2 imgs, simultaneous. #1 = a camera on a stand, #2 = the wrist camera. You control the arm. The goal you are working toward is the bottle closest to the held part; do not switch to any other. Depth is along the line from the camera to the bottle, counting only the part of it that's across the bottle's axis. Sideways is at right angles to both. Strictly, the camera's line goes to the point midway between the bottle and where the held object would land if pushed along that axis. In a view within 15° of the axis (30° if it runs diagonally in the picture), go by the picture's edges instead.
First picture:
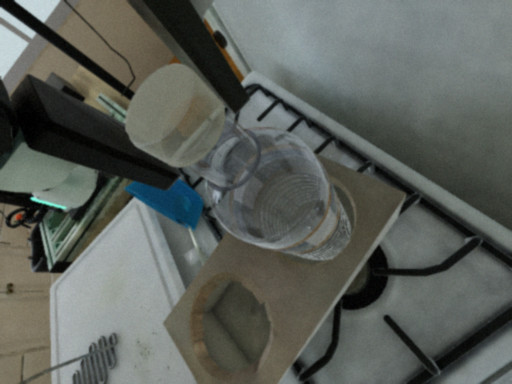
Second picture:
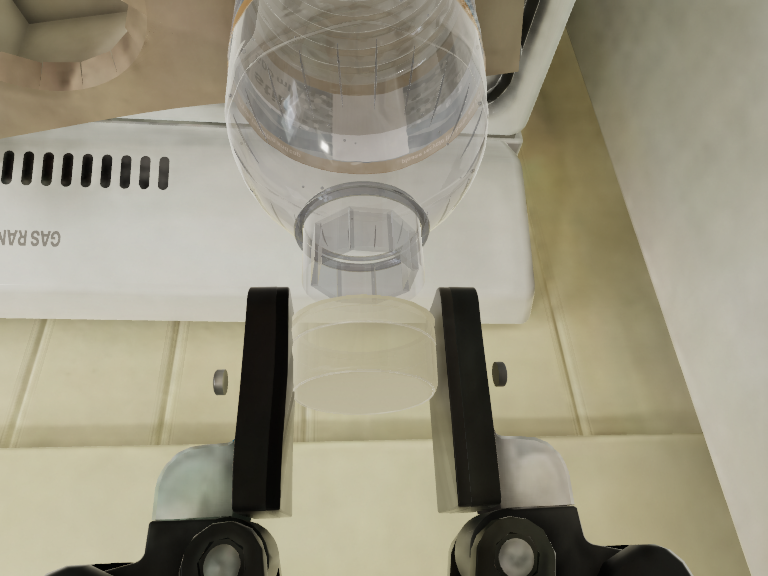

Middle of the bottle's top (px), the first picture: [213, 145]
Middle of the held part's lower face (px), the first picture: [189, 128]
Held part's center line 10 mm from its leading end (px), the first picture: [165, 109]
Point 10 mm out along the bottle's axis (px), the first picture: [195, 130]
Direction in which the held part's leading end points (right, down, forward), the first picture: [0.42, 0.26, 0.87]
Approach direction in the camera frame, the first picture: [0.45, 0.31, 0.83]
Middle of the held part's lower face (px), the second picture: [362, 327]
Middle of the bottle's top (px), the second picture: [363, 277]
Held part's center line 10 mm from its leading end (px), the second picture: [363, 377]
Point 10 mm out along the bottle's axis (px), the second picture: [365, 320]
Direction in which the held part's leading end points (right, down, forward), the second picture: [-0.03, -0.88, 0.47]
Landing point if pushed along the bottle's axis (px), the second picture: [361, 275]
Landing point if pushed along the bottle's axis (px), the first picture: [211, 145]
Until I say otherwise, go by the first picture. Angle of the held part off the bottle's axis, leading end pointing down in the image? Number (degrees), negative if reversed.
-1
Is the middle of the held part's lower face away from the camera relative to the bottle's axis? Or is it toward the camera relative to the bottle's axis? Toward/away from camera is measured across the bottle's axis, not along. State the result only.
Away
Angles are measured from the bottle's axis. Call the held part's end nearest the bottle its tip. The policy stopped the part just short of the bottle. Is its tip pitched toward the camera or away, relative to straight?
Its tip is pitched away from the camera.
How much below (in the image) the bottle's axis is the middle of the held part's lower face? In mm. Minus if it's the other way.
1
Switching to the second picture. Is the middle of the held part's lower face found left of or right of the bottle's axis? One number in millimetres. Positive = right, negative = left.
-1
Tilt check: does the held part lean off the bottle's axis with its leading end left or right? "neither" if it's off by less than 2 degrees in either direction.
neither
